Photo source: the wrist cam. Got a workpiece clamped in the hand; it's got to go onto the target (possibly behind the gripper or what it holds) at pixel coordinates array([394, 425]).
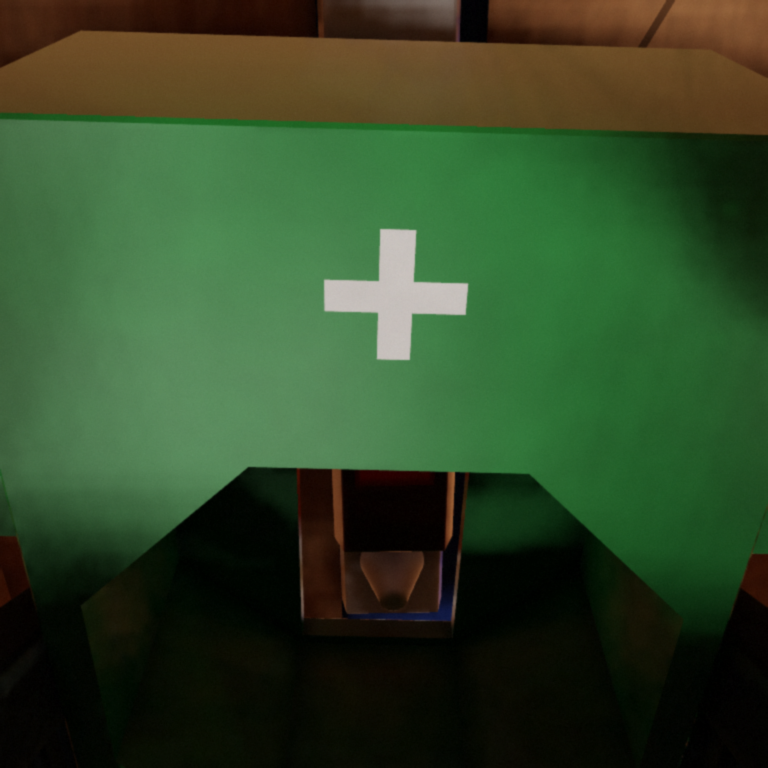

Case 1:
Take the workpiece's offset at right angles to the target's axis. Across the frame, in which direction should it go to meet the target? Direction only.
right
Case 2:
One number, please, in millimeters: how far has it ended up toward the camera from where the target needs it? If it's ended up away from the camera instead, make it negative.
-4 mm
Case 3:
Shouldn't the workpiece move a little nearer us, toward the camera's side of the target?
Yes
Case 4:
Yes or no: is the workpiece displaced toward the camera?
No
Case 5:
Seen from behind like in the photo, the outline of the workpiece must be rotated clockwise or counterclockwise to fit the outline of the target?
counterclockwise
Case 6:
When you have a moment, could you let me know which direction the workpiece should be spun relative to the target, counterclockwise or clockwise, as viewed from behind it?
Counterclockwise
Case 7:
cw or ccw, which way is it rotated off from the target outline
cw
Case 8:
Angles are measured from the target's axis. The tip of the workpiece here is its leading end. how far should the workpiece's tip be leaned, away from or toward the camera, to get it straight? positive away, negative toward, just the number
+2.7°
